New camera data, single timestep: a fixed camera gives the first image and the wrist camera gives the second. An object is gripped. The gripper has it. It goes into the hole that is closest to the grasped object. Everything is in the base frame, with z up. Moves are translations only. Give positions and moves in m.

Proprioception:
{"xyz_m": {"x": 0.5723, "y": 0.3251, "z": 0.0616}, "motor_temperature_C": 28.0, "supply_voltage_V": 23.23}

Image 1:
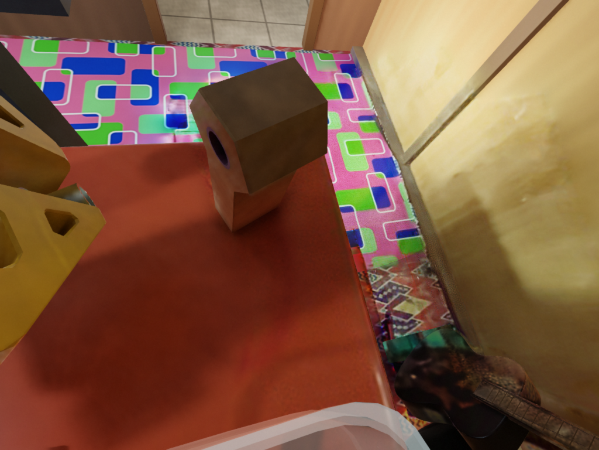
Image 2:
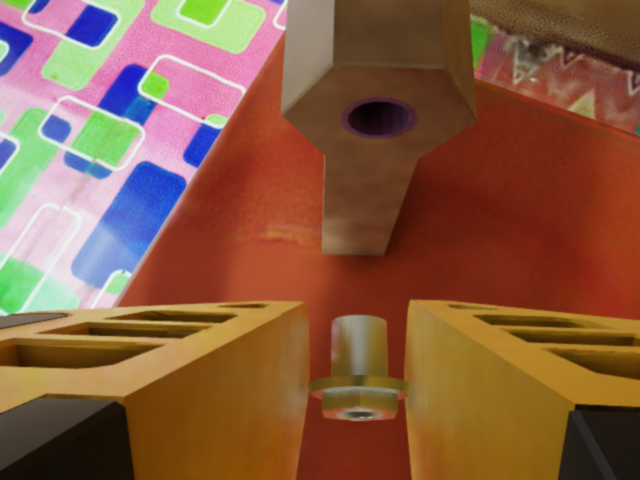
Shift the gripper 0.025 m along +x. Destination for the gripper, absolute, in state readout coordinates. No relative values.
{"x": 0.5973, "y": 0.3251, "z": 0.0616}
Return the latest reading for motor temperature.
28.0 C
